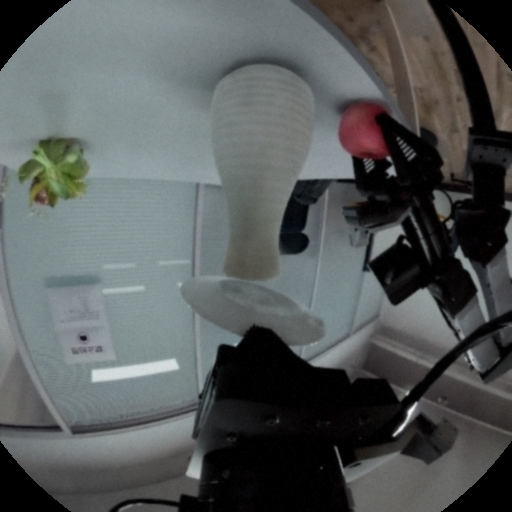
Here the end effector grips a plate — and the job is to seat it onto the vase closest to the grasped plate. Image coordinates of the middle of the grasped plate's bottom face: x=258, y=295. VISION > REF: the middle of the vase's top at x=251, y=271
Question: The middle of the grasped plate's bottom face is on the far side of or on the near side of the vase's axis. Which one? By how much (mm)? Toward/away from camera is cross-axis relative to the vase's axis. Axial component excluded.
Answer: Hard to tell from this view: probably between 6.0 mm to the near side and 10.0 mm to the far side. I'd look again from closer, or from another side.
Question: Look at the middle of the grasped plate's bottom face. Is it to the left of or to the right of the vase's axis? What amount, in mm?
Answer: 9.0 mm right
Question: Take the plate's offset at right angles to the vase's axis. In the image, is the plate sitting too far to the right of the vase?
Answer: Yes
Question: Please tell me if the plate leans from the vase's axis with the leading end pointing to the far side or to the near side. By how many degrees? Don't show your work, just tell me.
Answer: 5 degrees to the far side
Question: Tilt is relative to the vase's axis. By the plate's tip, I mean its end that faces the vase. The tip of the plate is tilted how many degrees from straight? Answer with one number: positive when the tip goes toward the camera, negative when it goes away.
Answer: -5°
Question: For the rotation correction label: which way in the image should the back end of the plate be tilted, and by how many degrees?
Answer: Right, 13°
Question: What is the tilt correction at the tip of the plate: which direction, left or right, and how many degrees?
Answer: Left, 13°
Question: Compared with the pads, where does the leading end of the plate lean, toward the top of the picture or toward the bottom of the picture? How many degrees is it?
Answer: 79 degrees up
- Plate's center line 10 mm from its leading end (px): x=255, y=304
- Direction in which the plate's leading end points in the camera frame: [0.30, -0.95, -0.11]
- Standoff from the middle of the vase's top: 24.6 mm
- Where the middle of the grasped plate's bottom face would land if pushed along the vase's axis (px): x=260, y=272
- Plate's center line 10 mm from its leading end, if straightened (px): x=257, y=304
